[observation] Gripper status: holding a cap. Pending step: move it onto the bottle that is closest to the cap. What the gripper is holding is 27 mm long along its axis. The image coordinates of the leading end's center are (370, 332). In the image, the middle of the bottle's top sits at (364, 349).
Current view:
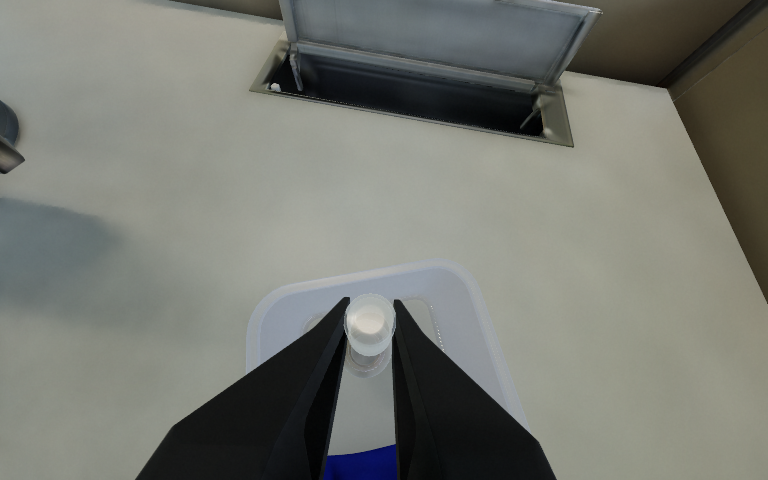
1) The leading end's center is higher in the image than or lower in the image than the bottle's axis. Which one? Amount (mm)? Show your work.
Leading end at (370, 332), bottle at (364, 349)
Gap along the axis ≈ 2.2 mm
Pushed straight on, it lands at (370, 332)
Its miss has a component of 17.3 px toward the top of the picture
Scale that way ≈ 2.19 px/mm
Offset = 17.3 / 2.19 = 7.9 mm
=> 7.9 mm higher
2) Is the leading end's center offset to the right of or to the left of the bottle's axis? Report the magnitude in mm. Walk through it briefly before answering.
Leading end at (370, 332), bottle at (364, 349)
Gap along the axis ≈ 2.2 mm
Pushed straight on, it lands at (370, 332)
Its miss has a component of 4.9 px right
Scale that way ≈ 2.02 px/mm
Offset = 4.9 / 2.02 = 2.4 mm
=> 2.4 mm right
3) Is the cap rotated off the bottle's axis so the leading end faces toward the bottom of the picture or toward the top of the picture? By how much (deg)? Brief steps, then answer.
Leading end at (370, 332)
20 mm back along its center line: (370, 322)
If it were straight, that would be at (370, 330)
The difference has a component of 8.2 px toward the top of the picture
At about 2.53 px/mm, that's 8.2 / 2.53 = 3.2 mm
Its back end leans asin(3.2 / 20) = 9° that way, so its leading end points toward the bottom of the picture
=> 9° down
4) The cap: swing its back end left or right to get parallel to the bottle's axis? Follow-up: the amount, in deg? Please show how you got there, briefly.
Leading end at (370, 332)
20 mm back along its center line: (370, 322)
If it were straight, that would be at (370, 330)
The difference has a component of 0.5 px left
At about 2.38 px/mm, that's 0.5 / 2.38 = 0.2 mm
Its back end leans asin(0.2 / 20) = 1° that way, so its leading end points right
=> 1° right
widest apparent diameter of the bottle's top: 31 px
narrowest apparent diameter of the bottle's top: 28 px
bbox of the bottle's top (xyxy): [350, 334, 378, 365]
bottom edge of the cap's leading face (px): (369, 356)
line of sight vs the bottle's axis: 2°
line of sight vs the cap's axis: 11°
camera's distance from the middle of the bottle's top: 12.9 cm
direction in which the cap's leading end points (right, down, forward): [-0.05, 0.54, 0.84]
